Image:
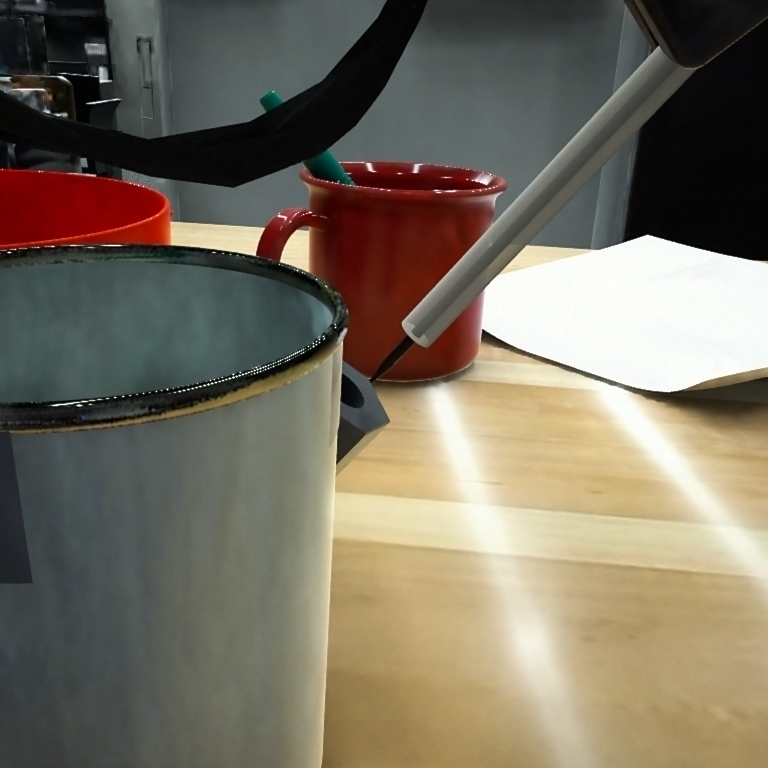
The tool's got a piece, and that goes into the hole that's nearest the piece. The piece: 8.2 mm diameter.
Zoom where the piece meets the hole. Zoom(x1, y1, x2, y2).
zoom(290, 280, 450, 440)
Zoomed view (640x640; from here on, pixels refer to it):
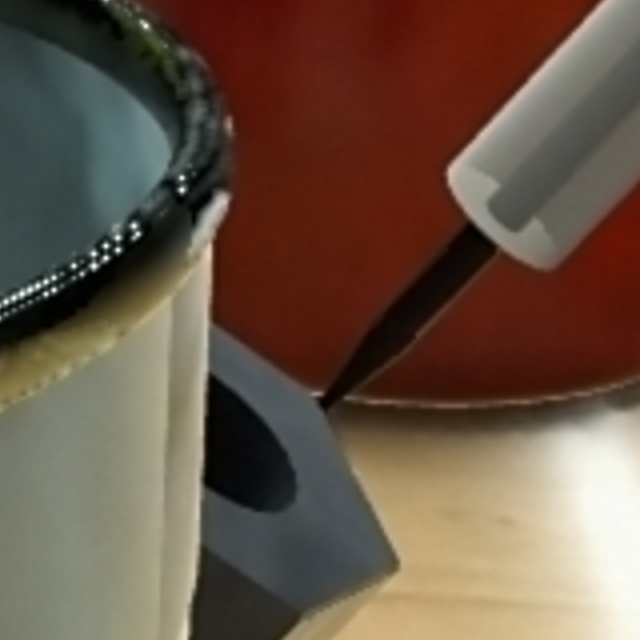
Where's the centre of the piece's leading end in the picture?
(322, 407)
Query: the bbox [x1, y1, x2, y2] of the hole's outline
[127, 352, 298, 513]
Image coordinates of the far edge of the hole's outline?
(245, 400)
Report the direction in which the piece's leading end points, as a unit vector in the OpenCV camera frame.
[-0.64, 0.66, 0.39]
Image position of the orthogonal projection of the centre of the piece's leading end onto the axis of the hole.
(272, 368)
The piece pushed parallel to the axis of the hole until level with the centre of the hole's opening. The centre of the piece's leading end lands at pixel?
(263, 469)
